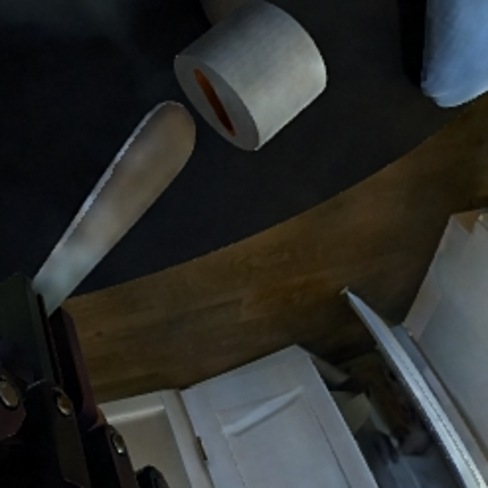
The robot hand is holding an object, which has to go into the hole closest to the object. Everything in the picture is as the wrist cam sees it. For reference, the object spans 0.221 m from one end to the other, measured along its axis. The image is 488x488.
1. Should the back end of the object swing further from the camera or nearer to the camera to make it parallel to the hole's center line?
further
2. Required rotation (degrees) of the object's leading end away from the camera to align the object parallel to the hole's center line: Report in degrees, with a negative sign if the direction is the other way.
-14
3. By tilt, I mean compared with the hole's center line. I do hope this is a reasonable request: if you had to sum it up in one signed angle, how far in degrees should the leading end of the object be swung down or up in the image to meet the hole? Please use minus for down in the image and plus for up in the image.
-10°
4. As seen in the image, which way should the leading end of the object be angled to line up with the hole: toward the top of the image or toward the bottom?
bottom
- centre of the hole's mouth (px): (215, 103)
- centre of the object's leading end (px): (188, 113)
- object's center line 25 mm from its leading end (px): (140, 172)
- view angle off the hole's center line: 70°
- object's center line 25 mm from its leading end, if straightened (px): (125, 166)
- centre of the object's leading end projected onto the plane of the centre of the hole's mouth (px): (209, 95)
